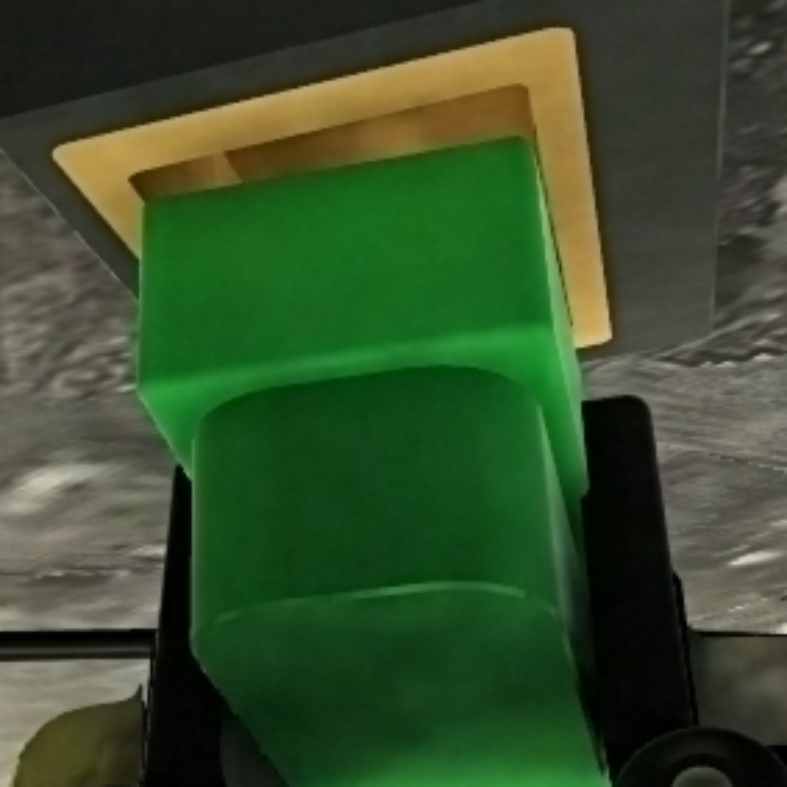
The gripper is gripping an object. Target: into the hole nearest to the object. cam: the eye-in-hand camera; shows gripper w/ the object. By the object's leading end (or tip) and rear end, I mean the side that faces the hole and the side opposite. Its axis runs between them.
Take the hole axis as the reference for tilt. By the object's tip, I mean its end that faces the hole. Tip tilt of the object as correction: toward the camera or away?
As correction, the tip should be tilted 15° toward the camera.
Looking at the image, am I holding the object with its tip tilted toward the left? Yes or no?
No
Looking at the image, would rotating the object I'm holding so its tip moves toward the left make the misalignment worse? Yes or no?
No
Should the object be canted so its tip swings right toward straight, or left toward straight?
Left
